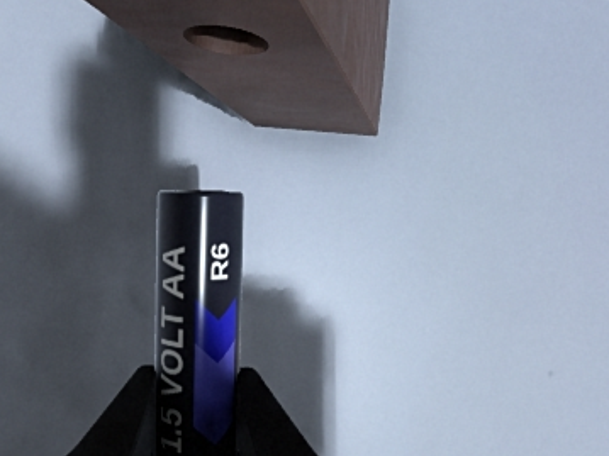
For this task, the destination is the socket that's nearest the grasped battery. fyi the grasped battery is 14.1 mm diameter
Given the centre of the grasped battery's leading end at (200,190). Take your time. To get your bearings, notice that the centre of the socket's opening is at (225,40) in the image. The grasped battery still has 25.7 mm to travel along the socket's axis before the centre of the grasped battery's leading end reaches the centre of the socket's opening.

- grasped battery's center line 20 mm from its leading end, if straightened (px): (181,311)
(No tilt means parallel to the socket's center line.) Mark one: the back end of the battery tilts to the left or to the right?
right
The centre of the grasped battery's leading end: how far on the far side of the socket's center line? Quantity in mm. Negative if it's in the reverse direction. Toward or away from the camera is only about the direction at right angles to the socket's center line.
0.2
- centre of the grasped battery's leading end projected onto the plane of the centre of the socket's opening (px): (224,40)
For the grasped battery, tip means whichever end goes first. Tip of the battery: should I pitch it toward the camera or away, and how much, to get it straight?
Away, 5°
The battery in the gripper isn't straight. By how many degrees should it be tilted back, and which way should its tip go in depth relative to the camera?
5°, tip away from the camera
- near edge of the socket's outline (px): (228,26)
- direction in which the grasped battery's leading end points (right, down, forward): [0.02, -1.00, 0.06]
